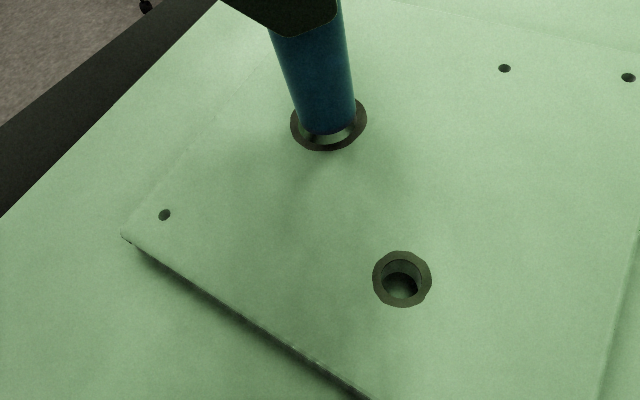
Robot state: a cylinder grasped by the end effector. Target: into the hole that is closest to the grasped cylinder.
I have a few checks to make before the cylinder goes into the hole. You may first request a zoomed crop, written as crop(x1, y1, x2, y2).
crop(220, 0, 420, 200)
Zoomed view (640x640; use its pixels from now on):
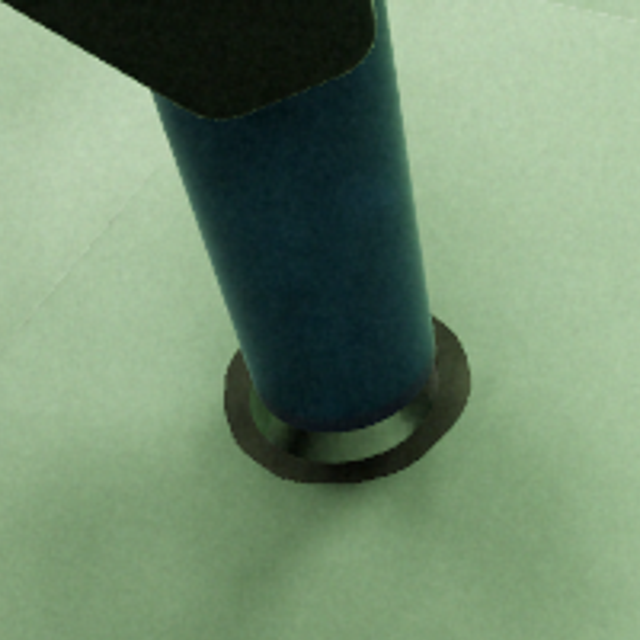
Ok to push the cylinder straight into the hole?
Yes. It's lined up and straight, so push it straight in.
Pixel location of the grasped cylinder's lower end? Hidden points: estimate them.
(343, 362)
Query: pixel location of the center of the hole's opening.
(342, 384)
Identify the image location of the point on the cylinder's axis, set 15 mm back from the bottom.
(311, 227)
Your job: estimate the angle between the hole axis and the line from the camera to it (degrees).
41°
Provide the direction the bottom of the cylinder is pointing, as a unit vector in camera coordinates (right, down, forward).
[0.18, 0.47, 0.86]
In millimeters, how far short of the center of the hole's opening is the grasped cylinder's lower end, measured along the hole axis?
3.1 mm
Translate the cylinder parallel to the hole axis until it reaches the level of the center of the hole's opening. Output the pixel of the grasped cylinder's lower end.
(348, 386)
